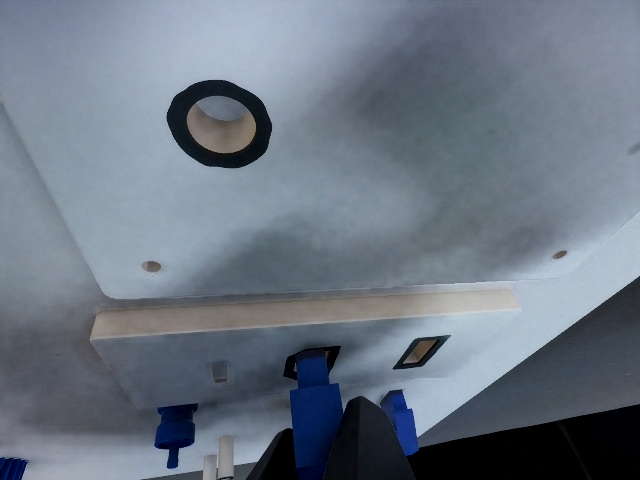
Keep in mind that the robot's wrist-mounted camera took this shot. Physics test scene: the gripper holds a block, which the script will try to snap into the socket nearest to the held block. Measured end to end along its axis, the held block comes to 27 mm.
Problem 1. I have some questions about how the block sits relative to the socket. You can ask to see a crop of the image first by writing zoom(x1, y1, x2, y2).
zoom(230, 270, 440, 480)
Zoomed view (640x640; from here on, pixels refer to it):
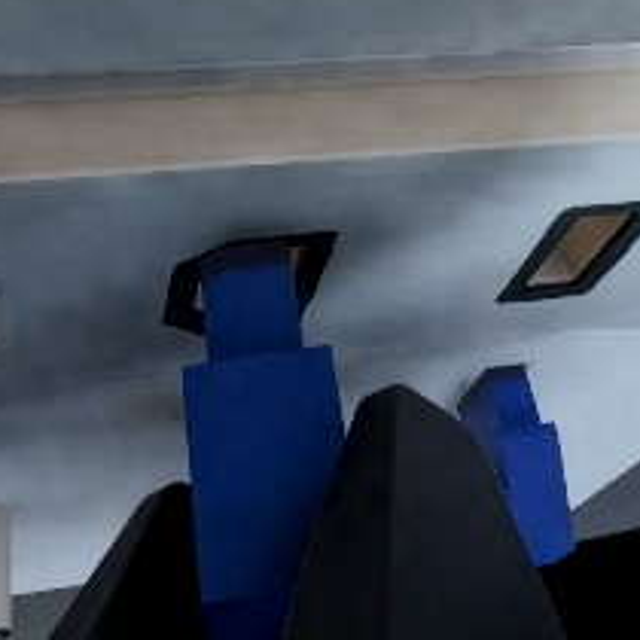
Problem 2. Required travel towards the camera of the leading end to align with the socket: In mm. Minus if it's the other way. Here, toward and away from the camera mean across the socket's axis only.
-9
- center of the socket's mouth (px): (244, 289)
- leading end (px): (245, 283)
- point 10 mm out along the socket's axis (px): (259, 390)
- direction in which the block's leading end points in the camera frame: [-0.14, -0.73, 0.67]
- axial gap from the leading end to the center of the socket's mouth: 3 mm
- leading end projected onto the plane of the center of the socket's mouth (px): (241, 253)
